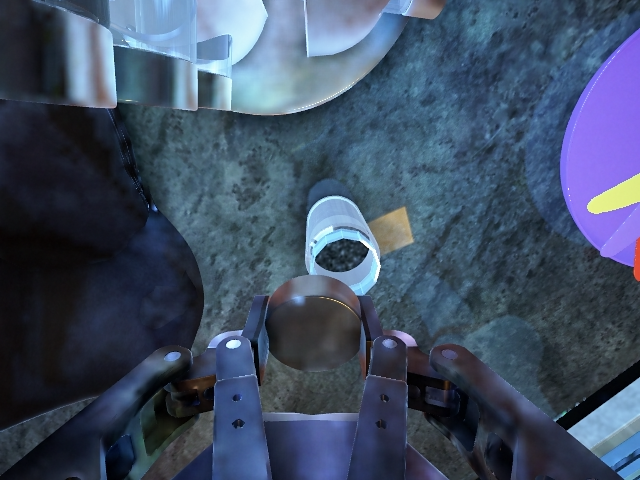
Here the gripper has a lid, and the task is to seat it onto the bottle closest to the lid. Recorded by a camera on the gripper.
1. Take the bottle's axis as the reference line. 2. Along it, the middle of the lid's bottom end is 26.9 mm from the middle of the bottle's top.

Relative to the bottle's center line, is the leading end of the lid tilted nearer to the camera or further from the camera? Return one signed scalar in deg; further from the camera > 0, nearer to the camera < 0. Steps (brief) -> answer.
Leading end at (314, 312)
10 mm back along its center line: (314, 327)
If it were straight, that would be at (314, 324)
The difference has a component of 2.9 px further from the camera
At about 2.0 px/mm, that's 2.9 / 2.0 = 1.4 mm
Its back end leans asin(1.4 / 10) = 8° that way, so its leading end points nearer to the camera
Answer: -8

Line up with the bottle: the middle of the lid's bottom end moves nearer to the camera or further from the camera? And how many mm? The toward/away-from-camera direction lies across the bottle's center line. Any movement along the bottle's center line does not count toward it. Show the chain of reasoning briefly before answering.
Leading end at (314, 312), bottle at (345, 269)
Gap along the axis ≈ 26.9 mm
Pushed straight on, it lands at (313, 286)
Its miss has a component of 13.5 px further from the camera
Scale that way ≈ 1.72 px/mm
Offset = 13.5 / 1.72 = 7.8 mm
Answer: nearer, 7.8 mm

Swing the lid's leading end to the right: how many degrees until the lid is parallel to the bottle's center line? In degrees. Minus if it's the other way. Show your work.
Leading end at (314, 312)
10 mm back along its center line: (314, 327)
If it were straight, that would be at (314, 324)
The difference has a component of 0.8 px to the left
At about 2.31 px/mm, that's 0.8 / 2.31 = 0.3 mm
Its back end leans asin(0.3 / 10) = 2° that way, so its leading end points to the right
Answer: -2

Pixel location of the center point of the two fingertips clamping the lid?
(314, 310)

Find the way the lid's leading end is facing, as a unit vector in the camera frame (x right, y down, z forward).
[-0.01, -0.46, 0.89]
